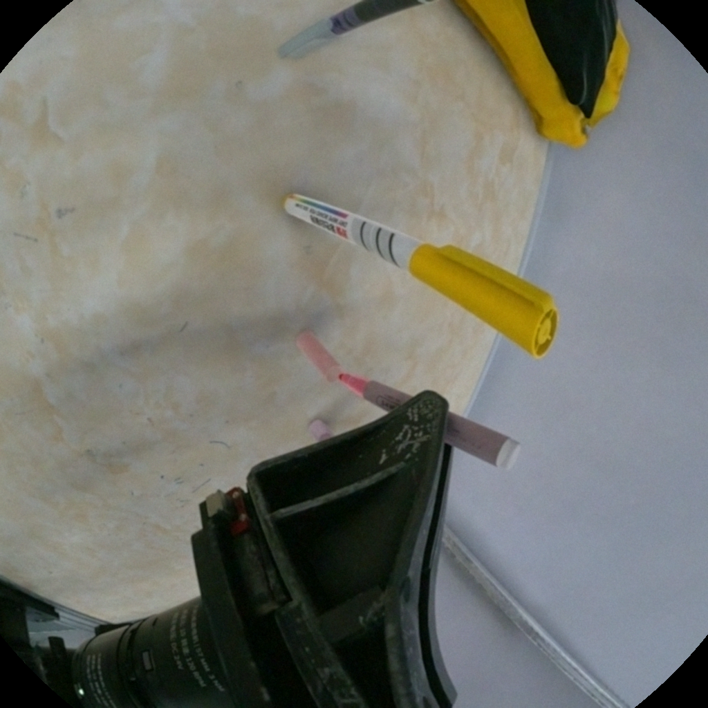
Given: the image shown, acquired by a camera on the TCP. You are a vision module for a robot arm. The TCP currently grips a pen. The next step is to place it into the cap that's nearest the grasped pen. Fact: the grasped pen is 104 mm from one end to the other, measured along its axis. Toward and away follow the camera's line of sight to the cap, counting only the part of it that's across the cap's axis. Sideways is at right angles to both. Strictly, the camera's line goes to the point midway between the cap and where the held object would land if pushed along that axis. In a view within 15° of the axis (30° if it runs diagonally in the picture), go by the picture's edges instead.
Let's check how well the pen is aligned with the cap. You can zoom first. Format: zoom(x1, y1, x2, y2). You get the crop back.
zoom(290, 340, 390, 440)
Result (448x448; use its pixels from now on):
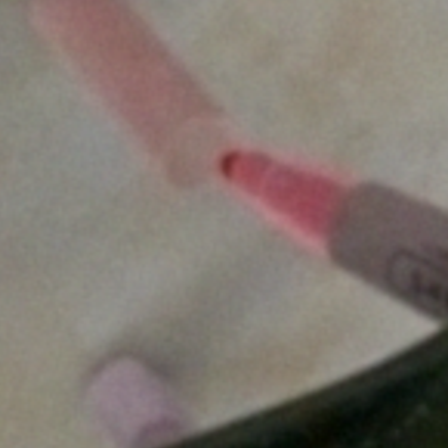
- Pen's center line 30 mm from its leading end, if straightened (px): (356, 313)

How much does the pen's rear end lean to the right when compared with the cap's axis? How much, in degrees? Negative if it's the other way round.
15

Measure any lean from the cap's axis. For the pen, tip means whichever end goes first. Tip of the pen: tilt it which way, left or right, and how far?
15° to the right
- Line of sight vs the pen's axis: 42 degrees
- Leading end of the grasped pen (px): (221, 158)

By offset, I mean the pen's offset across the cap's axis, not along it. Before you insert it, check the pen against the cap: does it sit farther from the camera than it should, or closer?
Closer

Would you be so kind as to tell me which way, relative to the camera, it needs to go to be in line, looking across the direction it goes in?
Away from the camera
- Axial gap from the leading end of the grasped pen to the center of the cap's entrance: 6.1 mm
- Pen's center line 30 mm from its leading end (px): (384, 238)
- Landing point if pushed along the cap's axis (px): (197, 130)
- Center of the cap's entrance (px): (200, 154)

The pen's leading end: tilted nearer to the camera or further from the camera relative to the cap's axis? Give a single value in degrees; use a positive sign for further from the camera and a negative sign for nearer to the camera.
11
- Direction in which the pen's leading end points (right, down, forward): [-0.63, -0.24, 0.74]
